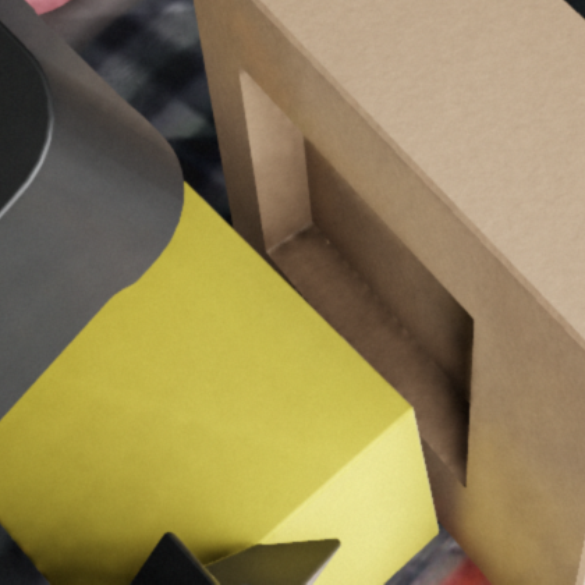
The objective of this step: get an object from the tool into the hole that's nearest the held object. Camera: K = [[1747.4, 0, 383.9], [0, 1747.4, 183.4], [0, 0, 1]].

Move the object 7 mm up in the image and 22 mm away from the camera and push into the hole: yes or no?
No. That move goes the wrong way. Tilt the object's rear end 6° up in the image and 3° towards the camera, pivoting on its leading end. Shift the object 7 mm up in the image and 22 mm towards the camera. Then guide it straight in.
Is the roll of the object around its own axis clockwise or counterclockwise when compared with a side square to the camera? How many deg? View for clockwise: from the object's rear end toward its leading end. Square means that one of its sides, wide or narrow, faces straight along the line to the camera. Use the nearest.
Counterclockwise, 23°
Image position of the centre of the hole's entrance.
[356, 285]
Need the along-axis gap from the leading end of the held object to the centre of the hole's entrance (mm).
8 mm
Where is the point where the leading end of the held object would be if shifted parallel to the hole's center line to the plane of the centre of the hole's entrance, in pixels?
[352, 338]
